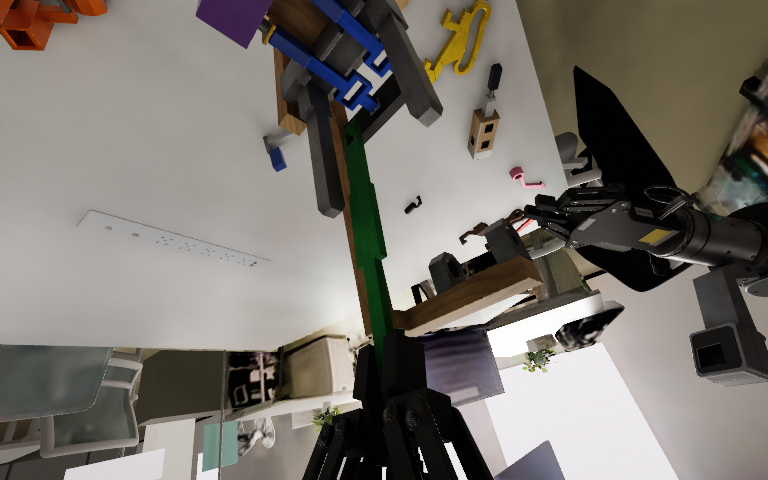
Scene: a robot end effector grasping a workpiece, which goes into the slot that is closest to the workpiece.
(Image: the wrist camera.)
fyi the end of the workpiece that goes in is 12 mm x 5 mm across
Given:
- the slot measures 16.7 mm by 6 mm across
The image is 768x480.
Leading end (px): (350, 124)
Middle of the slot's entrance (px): (353, 93)
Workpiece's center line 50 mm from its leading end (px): (359, 181)
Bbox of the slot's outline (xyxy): [341, 80, 366, 106]
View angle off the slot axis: 34 degrees
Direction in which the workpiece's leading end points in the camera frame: [-0.16, -0.83, 0.53]
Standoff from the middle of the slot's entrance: 22.5 mm
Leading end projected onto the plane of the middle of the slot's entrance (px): (345, 102)

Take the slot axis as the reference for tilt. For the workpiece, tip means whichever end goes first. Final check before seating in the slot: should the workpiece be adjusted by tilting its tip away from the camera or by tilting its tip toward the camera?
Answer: It should be adjusted by tilting its tip 3° toward the camera.

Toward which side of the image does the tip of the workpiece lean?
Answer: Right

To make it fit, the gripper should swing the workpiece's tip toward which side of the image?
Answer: Left

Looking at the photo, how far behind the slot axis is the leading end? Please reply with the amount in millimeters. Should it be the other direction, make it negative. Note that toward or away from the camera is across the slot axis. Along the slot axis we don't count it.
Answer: 4.7
